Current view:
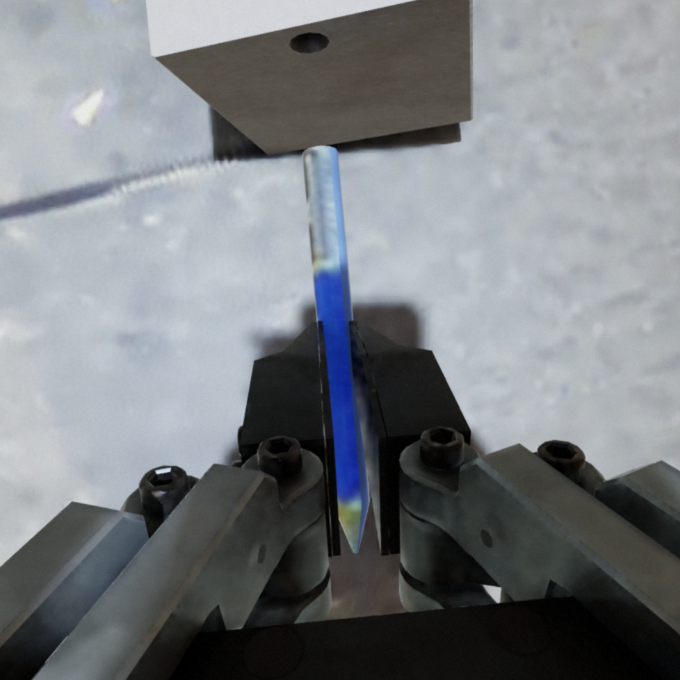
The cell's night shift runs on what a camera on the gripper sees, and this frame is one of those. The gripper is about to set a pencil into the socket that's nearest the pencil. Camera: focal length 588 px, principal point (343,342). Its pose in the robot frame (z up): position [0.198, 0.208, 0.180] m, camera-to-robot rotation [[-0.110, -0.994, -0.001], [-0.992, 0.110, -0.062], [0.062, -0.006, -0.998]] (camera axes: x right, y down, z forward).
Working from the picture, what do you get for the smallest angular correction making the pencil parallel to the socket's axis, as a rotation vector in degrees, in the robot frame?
[0, -4, 1]
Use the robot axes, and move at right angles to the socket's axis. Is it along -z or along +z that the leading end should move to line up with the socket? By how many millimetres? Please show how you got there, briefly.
Move right ≈ 0.0 mm, along [-0.01, -1.00, 0.05]
Move farther from the camera ≈ -1.8 mm, along [0.00, -0.05, -1.00]
z: 0.0 × 0.05 + -1.8 × -1.0 = 1.8 mm
Answer: +z, 1.8 mm
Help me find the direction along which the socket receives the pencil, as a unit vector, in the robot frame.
[1.00, -0.01, 0.00]
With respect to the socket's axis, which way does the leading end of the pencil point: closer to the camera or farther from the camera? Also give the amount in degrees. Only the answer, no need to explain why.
farther, 4°
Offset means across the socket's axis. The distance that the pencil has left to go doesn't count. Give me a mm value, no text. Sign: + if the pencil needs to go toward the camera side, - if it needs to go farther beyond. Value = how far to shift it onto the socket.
1.8
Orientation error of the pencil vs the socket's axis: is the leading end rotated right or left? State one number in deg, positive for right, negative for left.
0
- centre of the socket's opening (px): (309,43)
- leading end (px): (320,152)
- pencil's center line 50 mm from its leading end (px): (339,366)
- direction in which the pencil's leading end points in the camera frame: [-0.09, -0.99, 0.07]
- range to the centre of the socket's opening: 15.2 cm
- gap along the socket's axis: 24.8 mm
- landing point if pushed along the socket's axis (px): (309,47)
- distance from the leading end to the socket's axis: 1.8 mm
